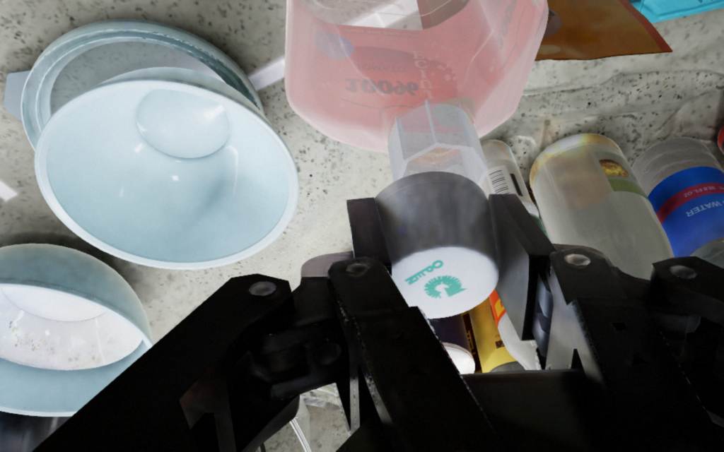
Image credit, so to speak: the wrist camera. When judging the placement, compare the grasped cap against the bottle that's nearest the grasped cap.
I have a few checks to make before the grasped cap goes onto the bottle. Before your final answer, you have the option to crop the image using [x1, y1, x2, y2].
[290, 80, 520, 310]
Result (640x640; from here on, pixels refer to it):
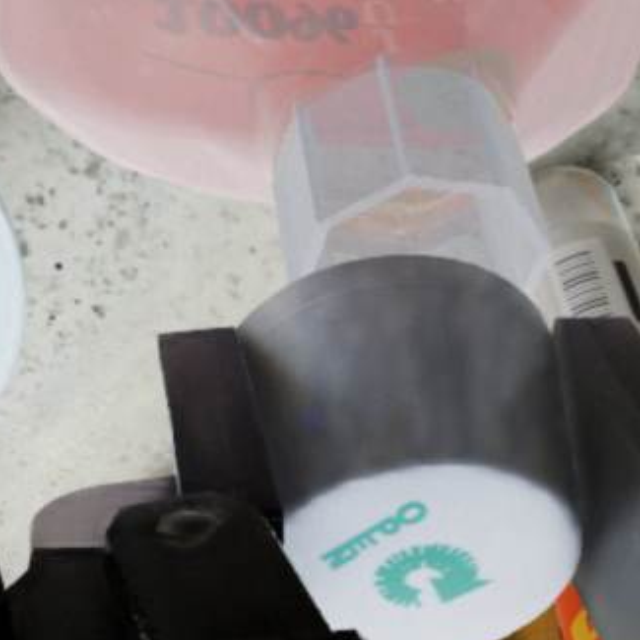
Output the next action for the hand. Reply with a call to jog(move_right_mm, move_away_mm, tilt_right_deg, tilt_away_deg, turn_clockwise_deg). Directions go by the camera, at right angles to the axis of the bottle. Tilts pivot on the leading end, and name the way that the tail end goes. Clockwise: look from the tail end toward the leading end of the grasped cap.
jog(5.9, 4.2, 1, 0, 0)
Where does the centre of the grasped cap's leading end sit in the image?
(382, 378)
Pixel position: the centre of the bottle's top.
(420, 275)
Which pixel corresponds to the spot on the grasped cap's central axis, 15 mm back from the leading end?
(404, 497)
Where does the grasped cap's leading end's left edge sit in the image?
(216, 413)
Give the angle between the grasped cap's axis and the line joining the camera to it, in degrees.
47
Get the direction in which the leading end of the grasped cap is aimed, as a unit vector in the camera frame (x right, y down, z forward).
[-0.06, -0.73, 0.68]
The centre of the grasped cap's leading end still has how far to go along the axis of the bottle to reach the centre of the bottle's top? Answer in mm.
17 mm
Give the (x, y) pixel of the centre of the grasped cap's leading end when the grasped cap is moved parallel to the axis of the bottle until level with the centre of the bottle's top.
(358, 259)
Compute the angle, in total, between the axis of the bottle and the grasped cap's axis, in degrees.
1
